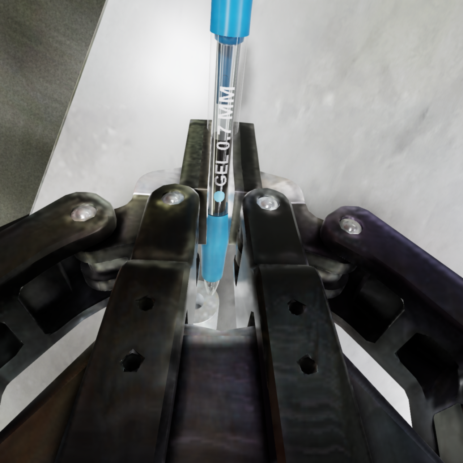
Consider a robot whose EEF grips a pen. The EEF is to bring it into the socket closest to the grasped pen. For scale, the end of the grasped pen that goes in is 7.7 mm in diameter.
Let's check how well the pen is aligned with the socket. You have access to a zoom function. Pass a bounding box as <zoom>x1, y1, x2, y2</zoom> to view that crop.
<zoom>160, 240, 260, 340</zoom>
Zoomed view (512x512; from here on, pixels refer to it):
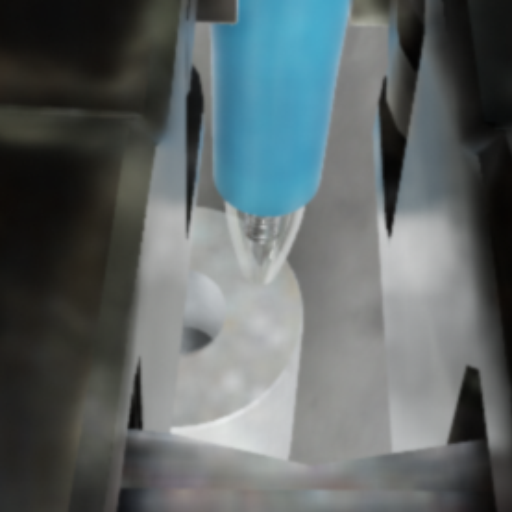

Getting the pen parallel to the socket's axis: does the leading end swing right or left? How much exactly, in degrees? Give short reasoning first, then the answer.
Leading end at (260, 269)
30 mm back along its center line: (275, 57)
If it were straight, that would be at (270, 89)
The difference has a component of 5.3 px right
At about 11.85 px/mm, that's 5.3 / 11.85 = 0.4 mm
Its tail end leans asin(0.4 / 30) = 1° that way, so its leading end points left
Answer: right, 1°

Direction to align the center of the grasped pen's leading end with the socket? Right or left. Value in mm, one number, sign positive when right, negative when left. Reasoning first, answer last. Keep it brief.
Leading end at (260, 269), socket at (178, 310)
Gap along the axis ≈ 9.1 mm
Pushed straight in, it lands at (257, 315)
Its miss has a component of 79.1 px right
Scale that way ≈ 9.87 px/mm
Offset = 79.1 / 9.87 = 8.0 mm
Answer: -8.0

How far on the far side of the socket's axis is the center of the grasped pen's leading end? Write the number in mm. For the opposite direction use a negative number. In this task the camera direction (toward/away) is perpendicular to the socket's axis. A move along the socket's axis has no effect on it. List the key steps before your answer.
Leading end at (260, 269), socket at (178, 310)
Gap along the axis ≈ 9.1 mm
Pushed straight in, it lands at (257, 315)
Its miss has a component of 4.3 px to the near side
Scale that way ≈ 8.87 px/mm
Offset = 4.3 / 8.87 = 0.5 mm
Answer: -0.5

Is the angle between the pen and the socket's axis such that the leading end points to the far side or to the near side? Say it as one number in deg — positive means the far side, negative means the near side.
-7

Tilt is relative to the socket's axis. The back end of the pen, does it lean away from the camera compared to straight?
Yes
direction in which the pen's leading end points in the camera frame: [-0.09, 0.73, 0.68]
